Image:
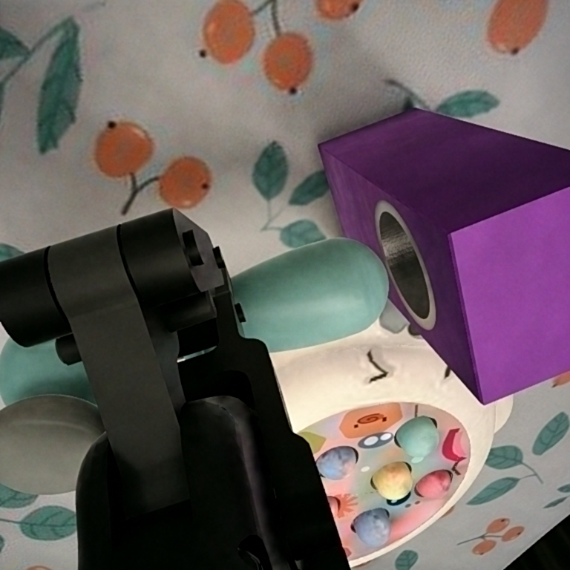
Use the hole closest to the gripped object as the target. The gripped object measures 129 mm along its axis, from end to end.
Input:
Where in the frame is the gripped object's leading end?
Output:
(385, 273)
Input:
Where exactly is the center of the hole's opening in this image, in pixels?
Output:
(403, 265)
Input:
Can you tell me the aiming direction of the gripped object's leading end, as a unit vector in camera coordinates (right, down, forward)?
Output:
[0.96, -0.29, 0.04]
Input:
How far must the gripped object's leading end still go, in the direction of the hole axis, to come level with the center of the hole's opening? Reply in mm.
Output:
6.9 mm
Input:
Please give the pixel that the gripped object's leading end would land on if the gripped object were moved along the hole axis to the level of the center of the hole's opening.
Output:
(404, 265)
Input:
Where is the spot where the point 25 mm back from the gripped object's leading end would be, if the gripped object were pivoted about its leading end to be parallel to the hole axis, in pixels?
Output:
(316, 300)
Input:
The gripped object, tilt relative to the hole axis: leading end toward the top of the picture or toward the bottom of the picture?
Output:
Down
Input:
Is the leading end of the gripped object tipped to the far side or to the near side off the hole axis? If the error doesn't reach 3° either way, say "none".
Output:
none
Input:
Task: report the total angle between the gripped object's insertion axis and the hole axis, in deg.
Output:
5
